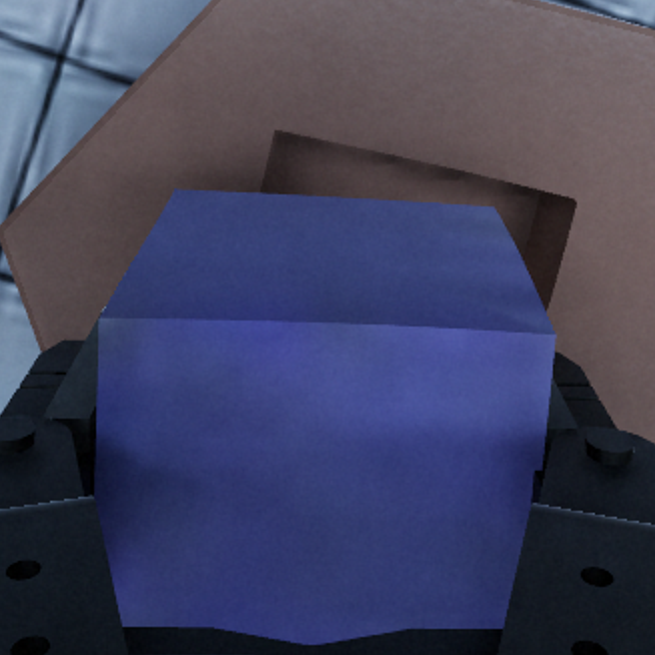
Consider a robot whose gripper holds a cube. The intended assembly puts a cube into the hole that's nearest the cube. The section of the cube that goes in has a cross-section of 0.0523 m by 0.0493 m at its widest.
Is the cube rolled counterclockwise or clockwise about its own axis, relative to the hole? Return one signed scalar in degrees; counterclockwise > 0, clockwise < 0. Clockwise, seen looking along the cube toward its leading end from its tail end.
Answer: 10.1
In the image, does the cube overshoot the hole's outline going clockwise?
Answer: No.
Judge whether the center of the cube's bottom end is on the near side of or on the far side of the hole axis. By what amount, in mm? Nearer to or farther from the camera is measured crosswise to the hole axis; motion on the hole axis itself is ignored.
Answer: 3.2 mm to the near side
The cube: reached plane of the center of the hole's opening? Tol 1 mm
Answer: no
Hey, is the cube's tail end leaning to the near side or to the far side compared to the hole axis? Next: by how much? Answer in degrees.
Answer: 2.1 degrees to the far side
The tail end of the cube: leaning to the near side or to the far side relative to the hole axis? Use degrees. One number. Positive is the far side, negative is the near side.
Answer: 2.1
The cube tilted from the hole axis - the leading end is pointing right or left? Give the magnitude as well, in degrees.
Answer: 0.2 degrees right
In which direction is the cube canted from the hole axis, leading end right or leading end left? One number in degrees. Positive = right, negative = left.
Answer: 0.2
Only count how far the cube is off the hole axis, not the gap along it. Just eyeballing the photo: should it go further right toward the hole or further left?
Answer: It should go further right.
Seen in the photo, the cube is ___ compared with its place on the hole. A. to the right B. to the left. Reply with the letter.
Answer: B
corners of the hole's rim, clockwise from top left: (275, 126), (580, 198), (494, 493), (202, 433)
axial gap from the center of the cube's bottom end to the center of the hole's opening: 21.4 mm
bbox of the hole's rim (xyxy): [202, 126, 580, 493]
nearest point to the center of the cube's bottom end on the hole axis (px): (397, 365)
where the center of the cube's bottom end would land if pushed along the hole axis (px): (325, 307)
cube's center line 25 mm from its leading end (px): (328, 431)
